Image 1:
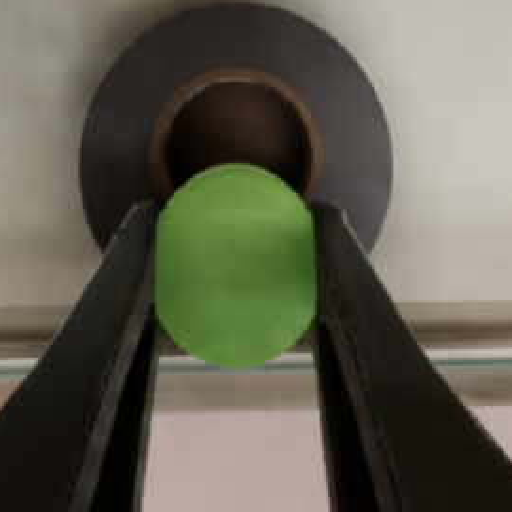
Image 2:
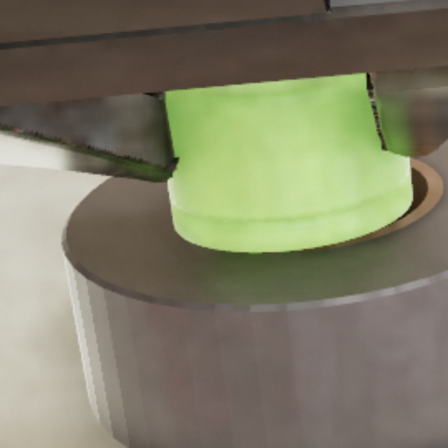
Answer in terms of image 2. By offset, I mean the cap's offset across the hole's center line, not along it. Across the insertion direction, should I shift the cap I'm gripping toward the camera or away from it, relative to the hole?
I should shift it away from the camera.
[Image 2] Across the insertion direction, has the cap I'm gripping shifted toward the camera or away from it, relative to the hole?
It has shifted toward the camera.
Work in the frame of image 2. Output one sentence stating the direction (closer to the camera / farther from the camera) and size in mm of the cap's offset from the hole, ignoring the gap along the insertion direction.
The cap is 16.0 mm closer to the camera.
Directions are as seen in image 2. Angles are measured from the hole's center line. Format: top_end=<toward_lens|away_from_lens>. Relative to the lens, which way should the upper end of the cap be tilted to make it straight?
top_end=toward_lens
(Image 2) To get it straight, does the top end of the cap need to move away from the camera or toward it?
Toward
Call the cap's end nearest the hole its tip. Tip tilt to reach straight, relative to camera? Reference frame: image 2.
3° away from the camera.
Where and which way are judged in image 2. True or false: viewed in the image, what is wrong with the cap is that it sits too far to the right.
False
